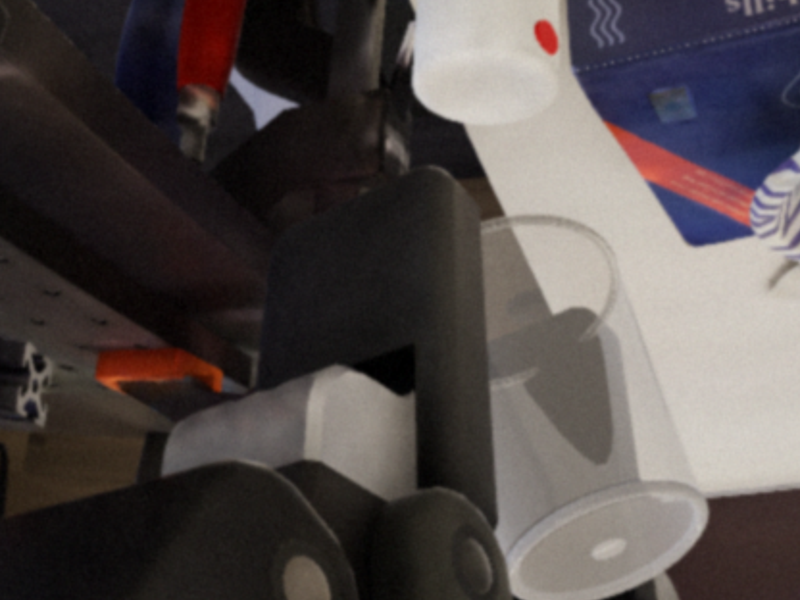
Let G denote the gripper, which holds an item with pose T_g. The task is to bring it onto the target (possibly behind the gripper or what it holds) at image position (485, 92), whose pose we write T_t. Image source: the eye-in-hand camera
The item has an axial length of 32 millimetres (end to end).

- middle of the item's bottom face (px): (502, 305)
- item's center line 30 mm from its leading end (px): (603, 538)
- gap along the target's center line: 27.4 mm
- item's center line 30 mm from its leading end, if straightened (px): (504, 589)
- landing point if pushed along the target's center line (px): (503, 84)

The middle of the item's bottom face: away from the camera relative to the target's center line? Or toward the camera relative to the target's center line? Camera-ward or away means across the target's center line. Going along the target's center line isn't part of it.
toward

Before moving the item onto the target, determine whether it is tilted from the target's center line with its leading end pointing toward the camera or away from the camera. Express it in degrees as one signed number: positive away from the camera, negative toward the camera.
23.8

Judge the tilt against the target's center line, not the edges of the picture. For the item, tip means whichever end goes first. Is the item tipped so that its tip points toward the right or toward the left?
Its tip points toward the left.

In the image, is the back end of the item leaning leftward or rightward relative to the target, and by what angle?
Rightward, 16.4°
